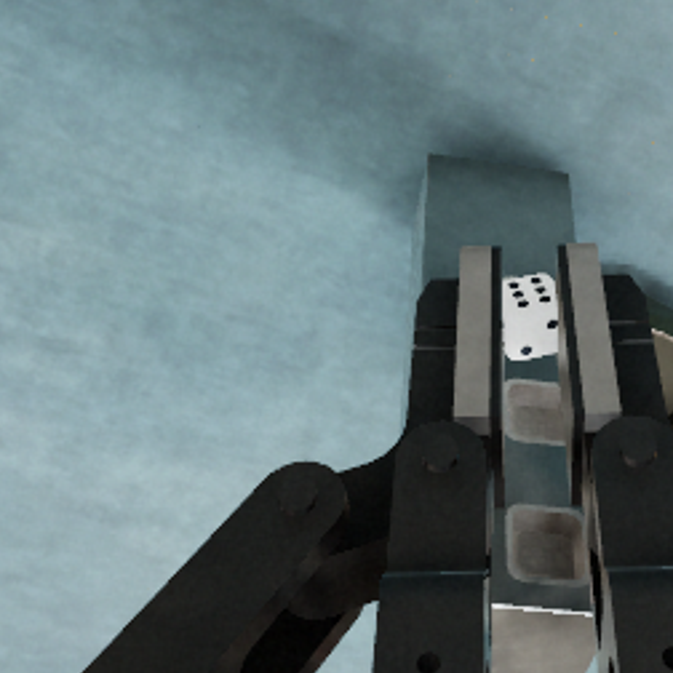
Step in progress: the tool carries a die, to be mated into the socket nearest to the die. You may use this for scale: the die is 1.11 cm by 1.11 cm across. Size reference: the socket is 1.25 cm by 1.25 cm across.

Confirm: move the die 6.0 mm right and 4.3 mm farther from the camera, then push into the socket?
No. Swing the die's back end 14 degrees right and 3 degrees closer to the camera, pivoting on its leading end. Turn it 14 degrees clockwise, as seen from its back end. Then make that move, and slide it straight in.
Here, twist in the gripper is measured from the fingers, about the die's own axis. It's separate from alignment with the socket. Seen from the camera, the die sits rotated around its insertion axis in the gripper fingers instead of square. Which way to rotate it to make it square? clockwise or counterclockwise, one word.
clockwise
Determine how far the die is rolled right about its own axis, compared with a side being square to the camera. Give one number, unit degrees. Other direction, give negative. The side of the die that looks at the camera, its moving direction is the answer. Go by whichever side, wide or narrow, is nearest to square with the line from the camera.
17
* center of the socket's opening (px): [540, 411]
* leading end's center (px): [530, 340]
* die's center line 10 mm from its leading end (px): [529, 296]
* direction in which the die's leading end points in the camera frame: [0.03, 0.83, 0.55]
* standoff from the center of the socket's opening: 22.1 mm
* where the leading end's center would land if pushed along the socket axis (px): [504, 417]
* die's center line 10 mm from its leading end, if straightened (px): [542, 302]
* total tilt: 14 degrees
